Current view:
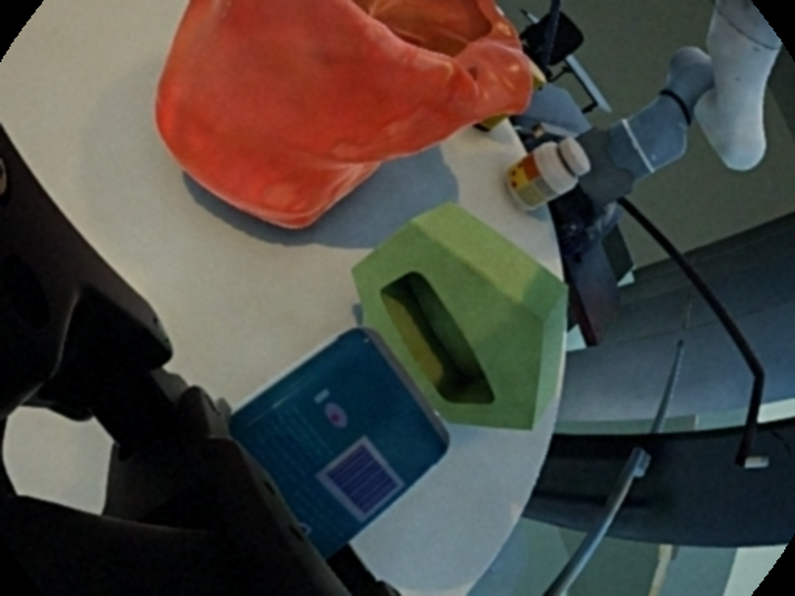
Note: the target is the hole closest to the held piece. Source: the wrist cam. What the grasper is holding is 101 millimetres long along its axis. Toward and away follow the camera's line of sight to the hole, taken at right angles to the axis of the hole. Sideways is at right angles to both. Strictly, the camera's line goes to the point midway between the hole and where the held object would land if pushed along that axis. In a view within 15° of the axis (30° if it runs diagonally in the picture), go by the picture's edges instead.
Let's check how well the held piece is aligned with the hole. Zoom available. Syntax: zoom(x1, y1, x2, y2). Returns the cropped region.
zoom(230, 200, 610, 580)
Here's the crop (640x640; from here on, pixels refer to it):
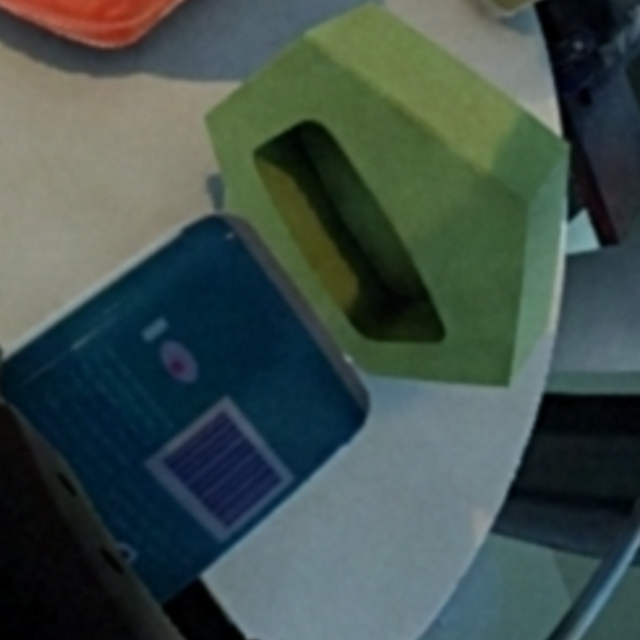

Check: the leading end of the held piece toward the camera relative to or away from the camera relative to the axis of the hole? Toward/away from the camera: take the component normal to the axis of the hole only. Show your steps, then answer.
Leading end at (286, 310), hole at (344, 245)
Gap along the axis ≈ 25.4 mm
Pushed straight in, it lands at (356, 247)
Its miss has a component of 7.5 px toward the camera
Scale that way ≈ 2.19 px/mm
Offset = 7.5 / 2.19 = 3.4 mm
Answer: Toward

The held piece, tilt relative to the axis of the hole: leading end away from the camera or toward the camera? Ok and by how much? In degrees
6 degrees toward
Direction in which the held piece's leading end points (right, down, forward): [0.72, -0.52, 0.46]
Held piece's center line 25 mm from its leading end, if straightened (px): (203, 380)
